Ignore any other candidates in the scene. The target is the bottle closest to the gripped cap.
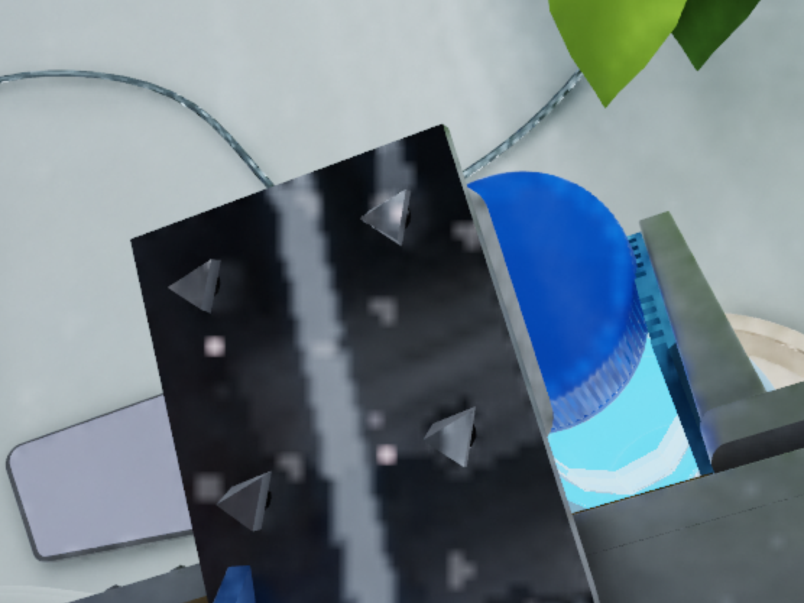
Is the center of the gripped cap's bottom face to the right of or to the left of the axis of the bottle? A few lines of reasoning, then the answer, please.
Lower end at (535, 319), bottle at (594, 382)
Gap along the axis ≈ 20.9 mm
Pushed straight on, it lands at (561, 353)
Its miss has a component of 31.5 px to the left
Scale that way ≈ 5.05 px/mm
Offset = 31.5 / 5.05 = 6.2 mm
Answer: Left
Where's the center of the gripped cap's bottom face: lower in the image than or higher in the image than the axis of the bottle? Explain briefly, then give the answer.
Lower end at (535, 319), bottle at (594, 382)
Gap along the axis ≈ 20.9 mm
Pushed straight on, it lands at (561, 353)
Its miss has a component of 31.7 px toward the top of the picture
Scale that way ≈ 5.09 px/mm
Offset = 31.7 / 5.09 = 6.2 mm
Answer: Higher
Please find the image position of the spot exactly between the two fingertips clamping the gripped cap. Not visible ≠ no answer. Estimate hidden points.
(539, 317)
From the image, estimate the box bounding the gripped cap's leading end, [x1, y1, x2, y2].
[429, 216, 649, 435]
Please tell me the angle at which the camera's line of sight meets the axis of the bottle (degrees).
18
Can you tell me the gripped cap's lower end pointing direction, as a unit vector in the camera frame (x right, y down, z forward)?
[0.30, 0.50, 0.81]
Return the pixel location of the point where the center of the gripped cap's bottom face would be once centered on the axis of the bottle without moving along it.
(572, 350)
